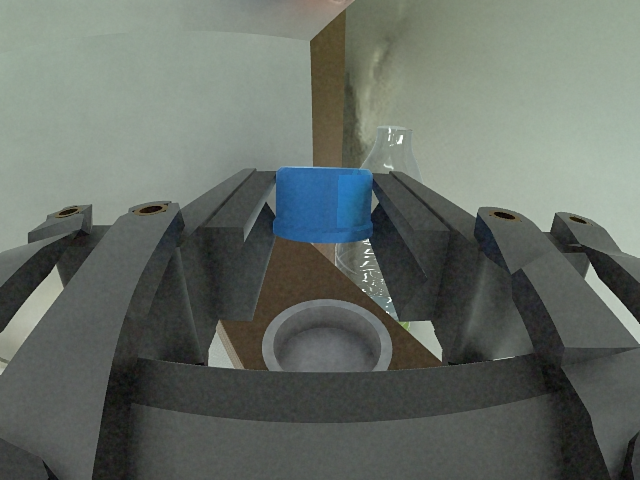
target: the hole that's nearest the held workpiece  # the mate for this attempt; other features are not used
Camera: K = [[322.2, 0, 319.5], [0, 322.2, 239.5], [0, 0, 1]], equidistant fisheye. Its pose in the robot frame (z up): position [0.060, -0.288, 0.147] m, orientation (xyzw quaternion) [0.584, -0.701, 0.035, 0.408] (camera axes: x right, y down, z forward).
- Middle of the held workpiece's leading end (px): (322, 231)
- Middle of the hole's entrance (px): (327, 342)
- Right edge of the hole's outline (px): (381, 343)
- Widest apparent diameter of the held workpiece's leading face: 99 px
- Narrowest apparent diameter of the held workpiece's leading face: 21 px
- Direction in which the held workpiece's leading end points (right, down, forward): [-0.03, 0.97, 0.24]
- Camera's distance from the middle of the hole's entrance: 11.3 cm
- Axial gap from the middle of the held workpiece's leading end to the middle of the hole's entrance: 32.9 mm
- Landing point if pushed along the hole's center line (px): (321, 303)
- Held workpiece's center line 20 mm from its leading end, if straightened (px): (324, 173)
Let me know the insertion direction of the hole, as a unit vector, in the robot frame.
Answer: [-1.00, 0.00, 0.00]
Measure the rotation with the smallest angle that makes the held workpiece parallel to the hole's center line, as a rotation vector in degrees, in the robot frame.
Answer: [0, -14, 12]
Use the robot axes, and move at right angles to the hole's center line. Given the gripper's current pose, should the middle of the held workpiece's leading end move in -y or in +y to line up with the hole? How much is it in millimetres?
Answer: +y, 10.4 mm
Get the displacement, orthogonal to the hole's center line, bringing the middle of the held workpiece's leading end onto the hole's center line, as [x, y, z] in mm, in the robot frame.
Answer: [0.0, 10.4, 16.9]
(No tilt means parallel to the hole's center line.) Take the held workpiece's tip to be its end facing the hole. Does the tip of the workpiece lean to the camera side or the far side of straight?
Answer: It leans to the camera side, by 18°.
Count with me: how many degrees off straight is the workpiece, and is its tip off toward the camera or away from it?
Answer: 18 degrees, toward the camera.
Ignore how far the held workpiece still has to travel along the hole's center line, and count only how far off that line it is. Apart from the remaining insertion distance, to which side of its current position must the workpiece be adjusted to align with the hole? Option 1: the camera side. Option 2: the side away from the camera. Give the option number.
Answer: 1
